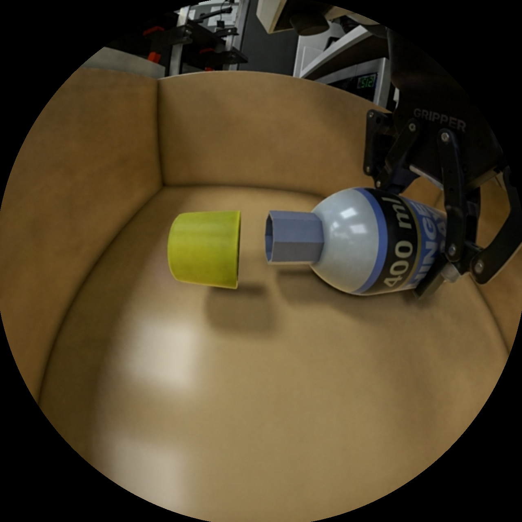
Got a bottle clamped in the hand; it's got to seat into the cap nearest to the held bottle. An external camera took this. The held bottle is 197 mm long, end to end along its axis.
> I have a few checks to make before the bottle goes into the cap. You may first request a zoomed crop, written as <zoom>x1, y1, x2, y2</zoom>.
<zoom>170, 140, 420, 390</zoom>
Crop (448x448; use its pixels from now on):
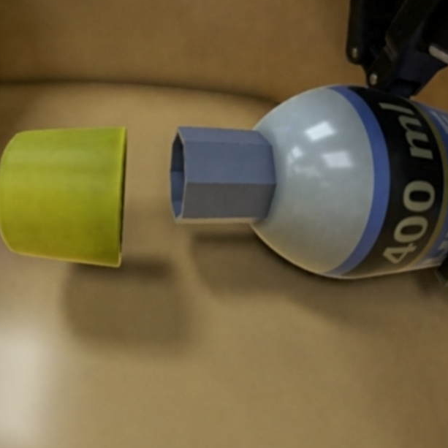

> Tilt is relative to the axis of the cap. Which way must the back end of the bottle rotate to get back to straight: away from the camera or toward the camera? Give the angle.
Toward the camera, 2°
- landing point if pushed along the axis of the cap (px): (125, 172)
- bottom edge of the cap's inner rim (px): (120, 257)
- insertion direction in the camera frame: [-0.99, -0.05, -0.10]
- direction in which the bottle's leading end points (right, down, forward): [-0.99, 0.01, -0.12]

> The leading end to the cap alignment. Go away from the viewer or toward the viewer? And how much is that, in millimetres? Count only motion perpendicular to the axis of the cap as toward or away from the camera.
Unclear from this view: probably between 16 mm toward and 6 mm away. I'd look again from closer, or from another side.
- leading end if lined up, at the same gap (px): (182, 200)
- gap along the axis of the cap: 15 mm
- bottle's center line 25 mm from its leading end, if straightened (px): (258, 182)

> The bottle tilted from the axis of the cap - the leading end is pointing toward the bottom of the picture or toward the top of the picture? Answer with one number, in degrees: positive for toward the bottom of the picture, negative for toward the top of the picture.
3

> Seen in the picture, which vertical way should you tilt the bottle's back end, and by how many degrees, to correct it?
Down, 3°
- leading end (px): (176, 176)
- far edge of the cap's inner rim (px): (124, 195)
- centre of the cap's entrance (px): (123, 197)
